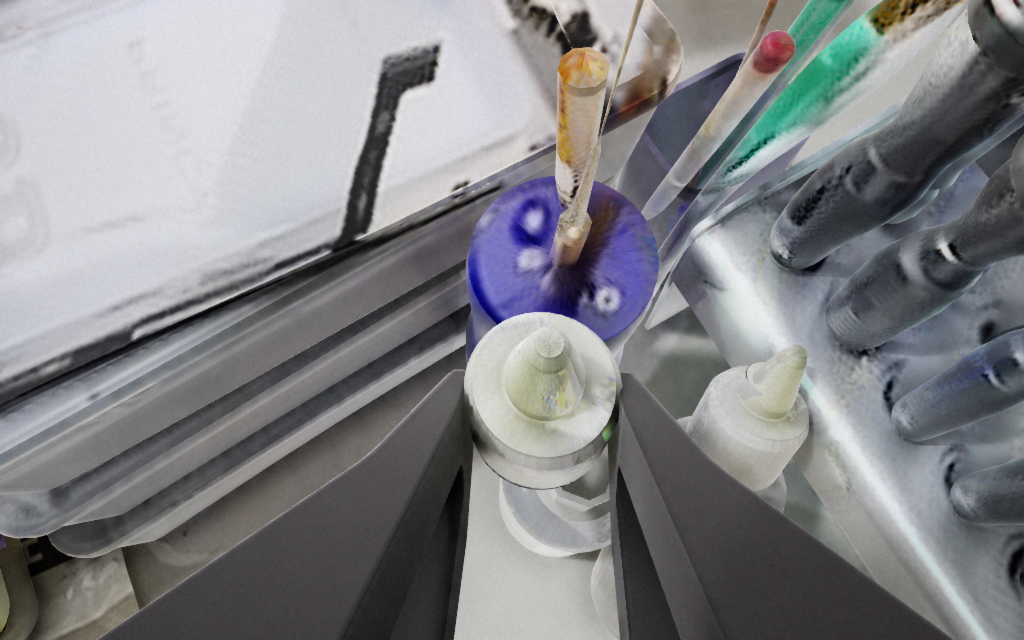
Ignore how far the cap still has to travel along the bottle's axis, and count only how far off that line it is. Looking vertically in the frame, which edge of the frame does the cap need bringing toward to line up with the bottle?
The bottom edge

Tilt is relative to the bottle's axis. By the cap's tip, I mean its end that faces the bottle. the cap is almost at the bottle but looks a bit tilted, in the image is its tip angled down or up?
its tip is angled down.

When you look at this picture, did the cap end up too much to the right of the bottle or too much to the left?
left

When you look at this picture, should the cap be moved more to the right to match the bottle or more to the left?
right
